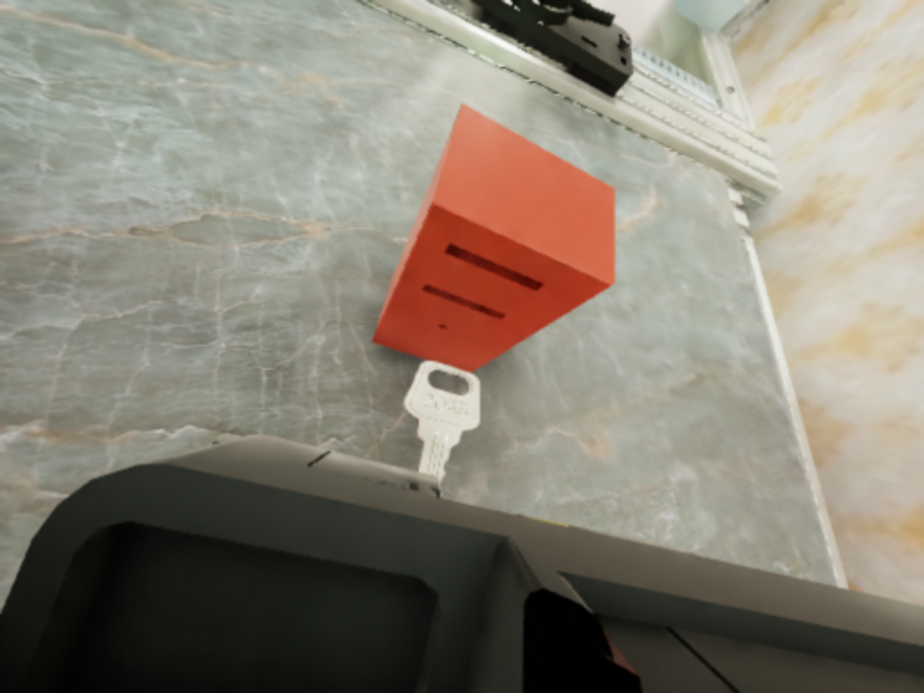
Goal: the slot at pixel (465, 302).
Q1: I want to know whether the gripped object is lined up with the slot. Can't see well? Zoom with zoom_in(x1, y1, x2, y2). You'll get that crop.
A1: zoom_in(310, 240, 580, 510)
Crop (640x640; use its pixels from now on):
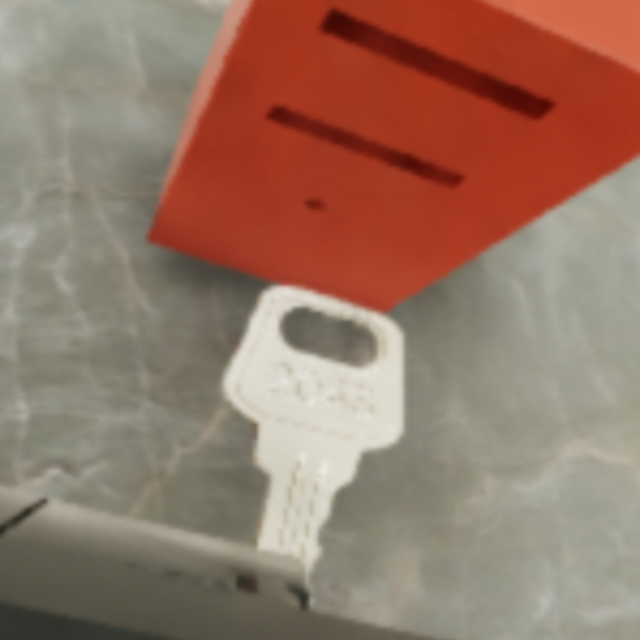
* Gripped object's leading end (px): [337, 301]
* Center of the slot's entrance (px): [368, 148]
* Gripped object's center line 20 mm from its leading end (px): [307, 443]
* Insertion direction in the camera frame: [0.18, -0.90, 0.40]
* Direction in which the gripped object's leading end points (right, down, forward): [0.18, -0.90, 0.40]
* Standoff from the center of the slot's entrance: 17.2 mm
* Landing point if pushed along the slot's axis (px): [359, 194]
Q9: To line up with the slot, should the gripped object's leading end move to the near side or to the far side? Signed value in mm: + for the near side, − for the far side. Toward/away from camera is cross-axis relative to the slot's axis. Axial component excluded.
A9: 13.4
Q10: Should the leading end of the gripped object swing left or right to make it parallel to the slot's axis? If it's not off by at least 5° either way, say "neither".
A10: neither
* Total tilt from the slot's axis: 0.1°
